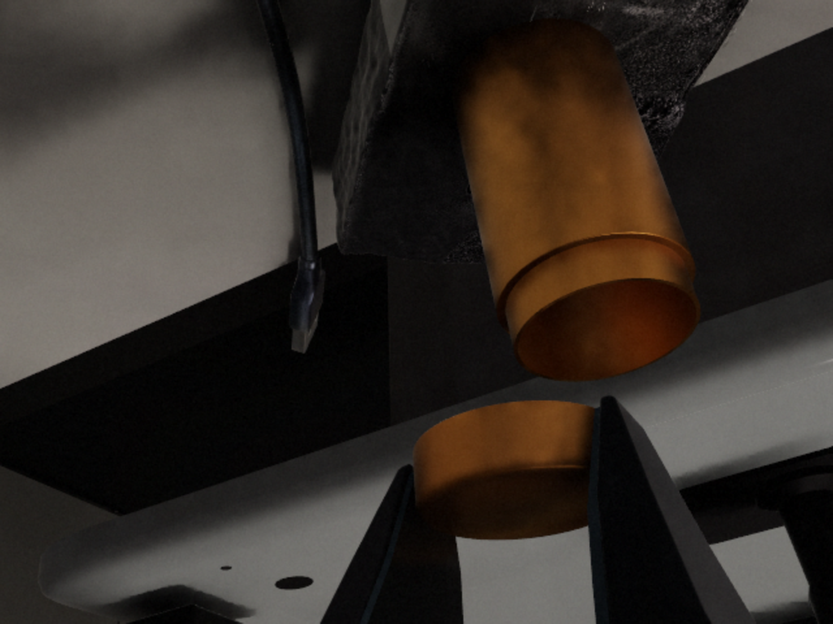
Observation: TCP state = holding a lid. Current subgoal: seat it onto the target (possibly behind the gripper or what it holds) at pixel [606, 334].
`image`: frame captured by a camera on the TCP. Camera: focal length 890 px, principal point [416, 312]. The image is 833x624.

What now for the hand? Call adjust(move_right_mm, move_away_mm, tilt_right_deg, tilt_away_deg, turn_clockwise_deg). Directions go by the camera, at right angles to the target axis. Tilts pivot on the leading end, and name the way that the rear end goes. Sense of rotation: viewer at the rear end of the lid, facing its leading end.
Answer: adjust(18.1, -3.9, 4, -1, 0)
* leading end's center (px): [516, 446]
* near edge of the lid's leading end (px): [499, 402]
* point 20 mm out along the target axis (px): [638, 445]
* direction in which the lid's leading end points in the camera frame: [-0.06, -0.85, 0.53]
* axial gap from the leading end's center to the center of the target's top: 14.1 mm
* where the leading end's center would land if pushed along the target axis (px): [501, 370]
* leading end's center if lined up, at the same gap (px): [628, 410]
